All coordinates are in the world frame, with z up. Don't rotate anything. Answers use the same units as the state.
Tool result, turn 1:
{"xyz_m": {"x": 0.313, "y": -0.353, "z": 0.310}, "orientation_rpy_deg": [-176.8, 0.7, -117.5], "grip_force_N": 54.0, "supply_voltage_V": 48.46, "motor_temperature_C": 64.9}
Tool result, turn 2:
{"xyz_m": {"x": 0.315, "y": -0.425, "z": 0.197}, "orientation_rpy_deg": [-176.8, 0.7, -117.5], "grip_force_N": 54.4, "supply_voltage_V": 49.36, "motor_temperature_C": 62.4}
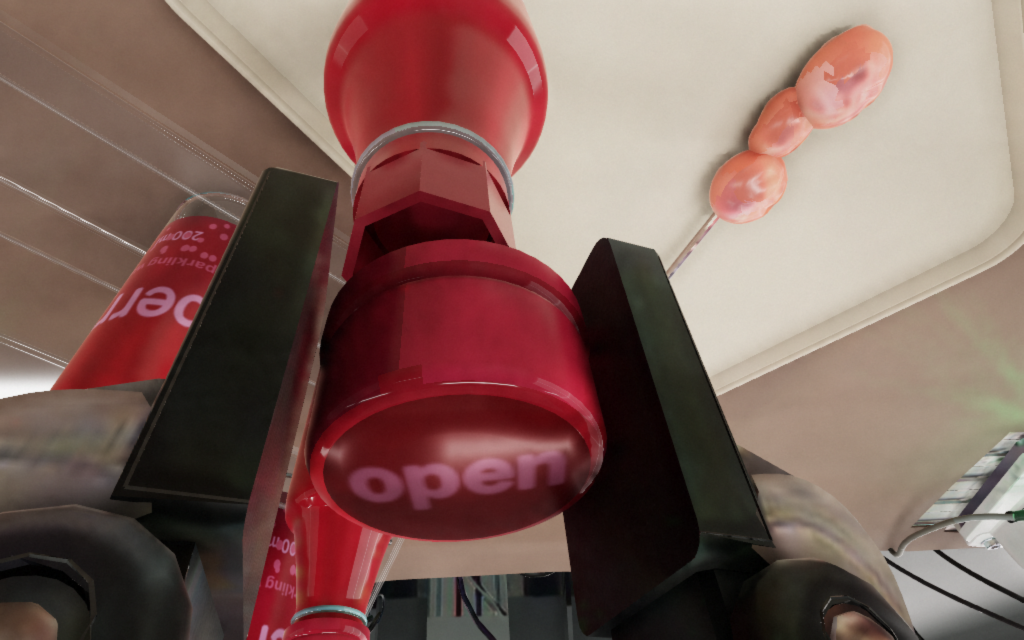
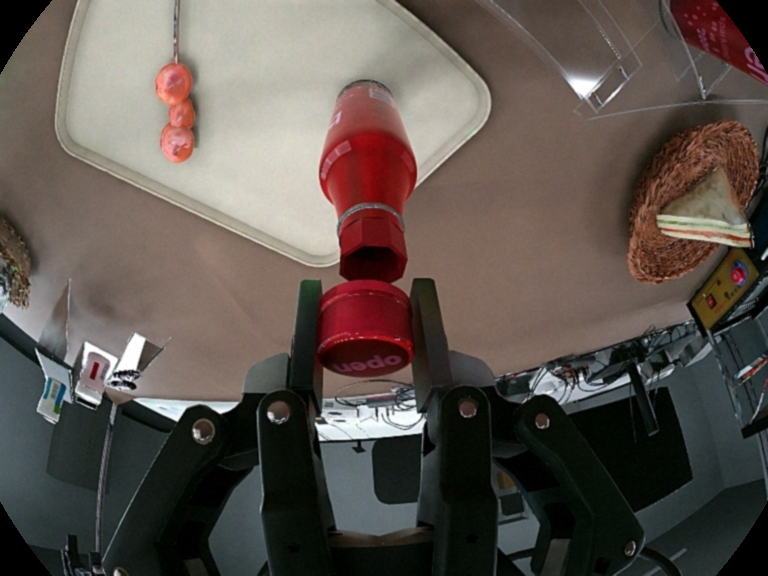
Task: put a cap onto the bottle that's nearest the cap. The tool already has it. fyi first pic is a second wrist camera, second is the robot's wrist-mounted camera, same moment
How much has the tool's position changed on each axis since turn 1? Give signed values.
{"x": 0.002, "y": -0.072, "z": -0.113}

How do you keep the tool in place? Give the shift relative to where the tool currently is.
{"x": 0.000, "y": 0.000, "z": 0.000}

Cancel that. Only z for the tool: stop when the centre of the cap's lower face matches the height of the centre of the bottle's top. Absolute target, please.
{"x": 0.315, "y": -0.425, "z": 0.181}
